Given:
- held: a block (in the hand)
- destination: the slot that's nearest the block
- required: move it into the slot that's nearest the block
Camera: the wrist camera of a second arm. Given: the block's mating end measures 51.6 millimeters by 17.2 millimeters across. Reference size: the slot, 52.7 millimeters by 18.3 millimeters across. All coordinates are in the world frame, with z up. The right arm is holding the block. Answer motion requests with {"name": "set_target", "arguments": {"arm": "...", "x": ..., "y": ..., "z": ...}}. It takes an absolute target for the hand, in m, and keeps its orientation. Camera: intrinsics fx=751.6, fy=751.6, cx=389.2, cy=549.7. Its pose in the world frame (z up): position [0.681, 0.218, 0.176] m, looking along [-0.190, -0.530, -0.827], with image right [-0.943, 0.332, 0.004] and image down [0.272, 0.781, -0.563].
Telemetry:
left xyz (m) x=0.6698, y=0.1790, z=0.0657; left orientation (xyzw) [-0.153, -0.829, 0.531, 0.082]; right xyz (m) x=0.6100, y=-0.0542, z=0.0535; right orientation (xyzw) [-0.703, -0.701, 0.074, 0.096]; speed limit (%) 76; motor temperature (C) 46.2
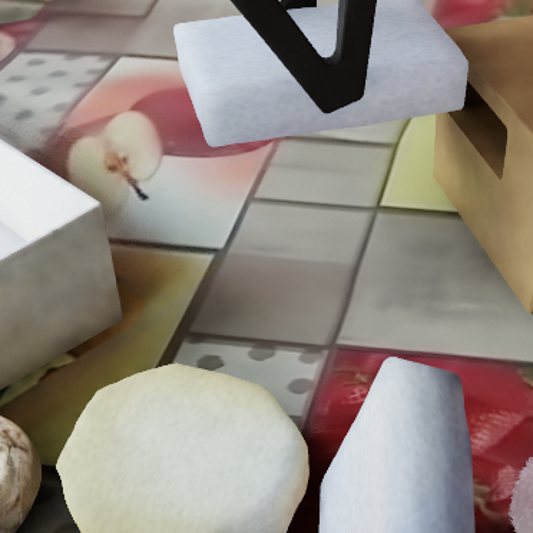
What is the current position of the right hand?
x=0.6100, y=-0.0542, z=0.0535

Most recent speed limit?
76%
